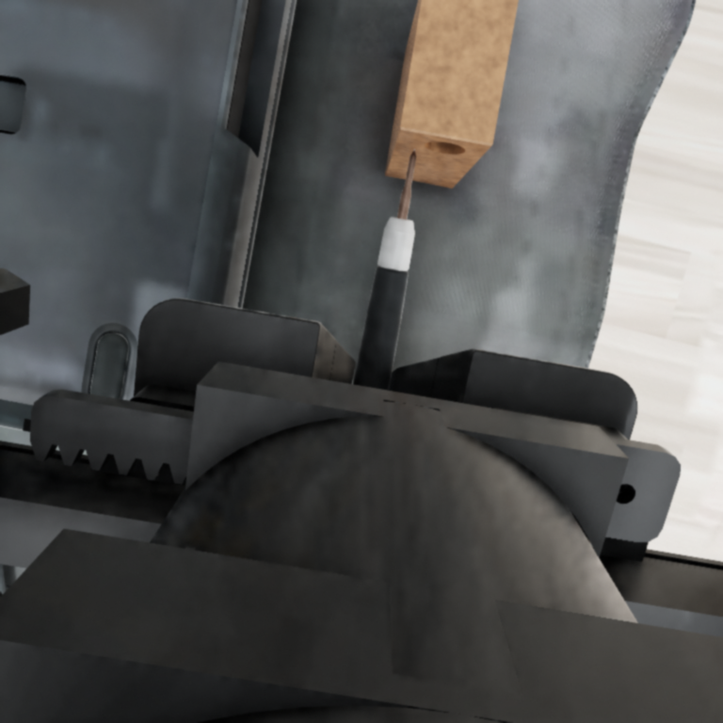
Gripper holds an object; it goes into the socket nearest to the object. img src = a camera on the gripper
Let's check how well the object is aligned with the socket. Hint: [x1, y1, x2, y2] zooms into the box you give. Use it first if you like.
[330, 130, 490, 290]
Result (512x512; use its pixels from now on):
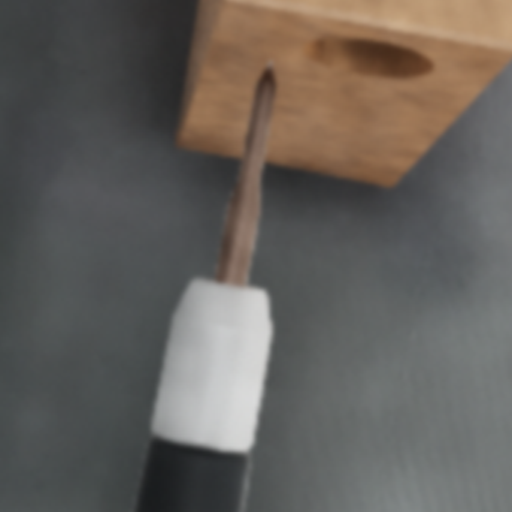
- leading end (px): (271, 59)
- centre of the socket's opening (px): (368, 58)
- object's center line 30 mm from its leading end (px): (199, 448)
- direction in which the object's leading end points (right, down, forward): [0.17, -0.95, -0.25]
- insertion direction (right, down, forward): [0.16, -0.98, -0.08]
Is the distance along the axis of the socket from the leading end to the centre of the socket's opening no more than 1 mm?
yes
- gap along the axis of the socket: 0 mm
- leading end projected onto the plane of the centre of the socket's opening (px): (271, 57)
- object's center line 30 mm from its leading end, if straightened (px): (204, 450)
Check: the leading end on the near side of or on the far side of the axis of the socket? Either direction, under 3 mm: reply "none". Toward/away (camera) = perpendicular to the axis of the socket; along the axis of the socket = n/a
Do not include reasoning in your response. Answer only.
far side
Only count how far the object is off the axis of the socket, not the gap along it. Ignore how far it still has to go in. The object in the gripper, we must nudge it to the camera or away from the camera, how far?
To the camera, 4 mm.
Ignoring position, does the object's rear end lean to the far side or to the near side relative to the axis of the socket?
far side
